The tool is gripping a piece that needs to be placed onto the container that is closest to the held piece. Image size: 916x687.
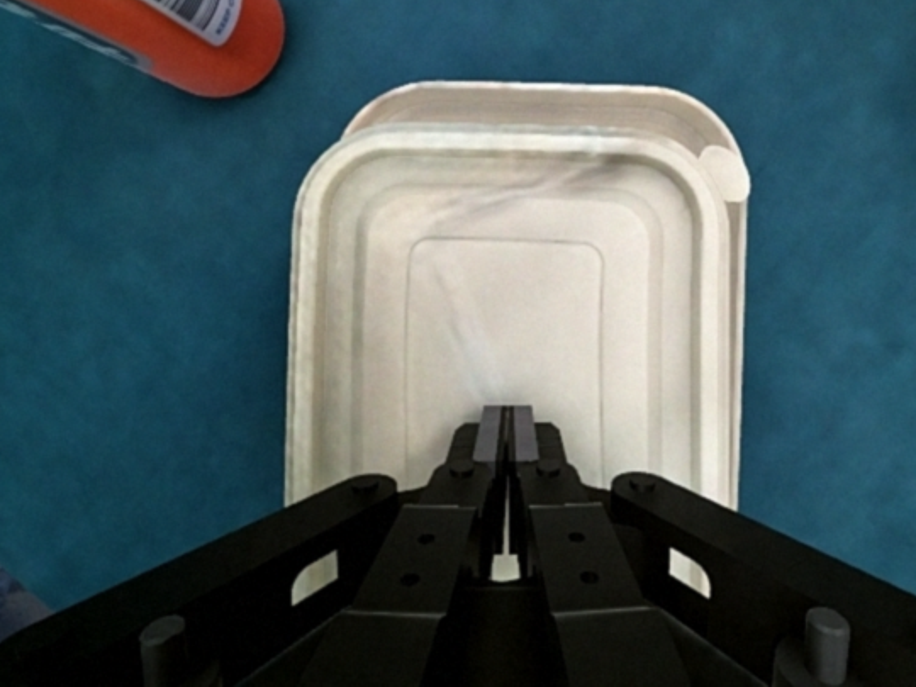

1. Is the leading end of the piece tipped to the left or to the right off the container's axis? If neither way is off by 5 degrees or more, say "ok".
ok
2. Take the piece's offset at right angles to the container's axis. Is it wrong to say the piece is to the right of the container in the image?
Yes
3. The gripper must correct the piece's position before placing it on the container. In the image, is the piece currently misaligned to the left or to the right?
To the left
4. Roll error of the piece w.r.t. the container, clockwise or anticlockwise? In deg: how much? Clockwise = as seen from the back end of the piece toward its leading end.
Clockwise, 1 degree
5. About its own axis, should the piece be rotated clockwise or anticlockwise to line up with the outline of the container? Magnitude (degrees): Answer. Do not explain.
Anticlockwise, 1 degree
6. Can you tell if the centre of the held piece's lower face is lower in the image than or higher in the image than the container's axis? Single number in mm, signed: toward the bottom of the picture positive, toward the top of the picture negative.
14.3
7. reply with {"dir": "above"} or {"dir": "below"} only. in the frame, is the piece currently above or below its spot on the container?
{"dir": "below"}
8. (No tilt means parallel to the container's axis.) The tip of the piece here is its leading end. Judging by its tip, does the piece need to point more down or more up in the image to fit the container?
up
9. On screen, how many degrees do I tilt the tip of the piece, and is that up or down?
3°, up
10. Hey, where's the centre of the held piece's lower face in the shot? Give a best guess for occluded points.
[516, 432]
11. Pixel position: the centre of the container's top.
[535, 377]
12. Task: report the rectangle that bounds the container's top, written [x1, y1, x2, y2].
[324, 78, 751, 664]
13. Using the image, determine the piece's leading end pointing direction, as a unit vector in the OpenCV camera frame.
[-0.03, 0.02, 1.00]
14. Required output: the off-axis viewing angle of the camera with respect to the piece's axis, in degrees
14 degrees
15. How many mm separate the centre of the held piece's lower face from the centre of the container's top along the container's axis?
Hard to tell from nearly end-on: roughly 0 to 19 mm. A look from the side would help.
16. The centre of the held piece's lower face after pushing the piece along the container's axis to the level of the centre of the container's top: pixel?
[516, 421]
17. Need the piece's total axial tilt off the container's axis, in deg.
3 degrees
